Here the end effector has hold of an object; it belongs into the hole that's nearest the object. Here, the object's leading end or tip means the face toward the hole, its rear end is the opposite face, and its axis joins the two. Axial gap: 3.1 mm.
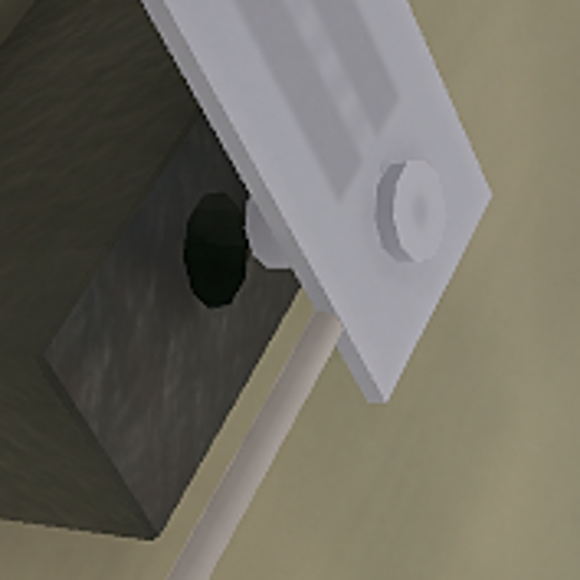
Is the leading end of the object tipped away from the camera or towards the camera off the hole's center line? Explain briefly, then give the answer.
If it were straight, the object would be seen about 58° from end-on
It's seen about 54° from end-on
Its rear end leans 58 - 54 = 4° towards the camera, so its leading end points away from the camera
Final answer: Away
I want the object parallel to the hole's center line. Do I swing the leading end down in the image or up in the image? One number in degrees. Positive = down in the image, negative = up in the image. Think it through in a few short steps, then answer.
Leading end at (271, 224)
10 mm back along its center line: (394, 213)
If it were straight, that would be at (399, 223)
The difference has a component of 10.2 px up in the image
At about 15.51 px/mm, that's 10.2 / 15.51 = 0.7 mm
Its rear end leans asin(0.7 / 10) = 4° that way, so its leading end points down in the image
Final answer: -4
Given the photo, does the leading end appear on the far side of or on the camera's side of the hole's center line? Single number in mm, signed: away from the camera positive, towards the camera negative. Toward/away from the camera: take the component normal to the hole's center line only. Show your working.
Leading end at (271, 224), hole at (217, 250)
Gap along the axis ≈ 3.1 mm
Pushed straight in, it lands at (233, 224)
Its miss has a component of 16.5 px away from the camera
Scale that way ≈ 7.92 px/mm
Offset = 16.5 / 7.92 = 2.1 mm
Final answer: +2.1
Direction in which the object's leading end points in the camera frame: [-0.76, -0.06, 0.64]
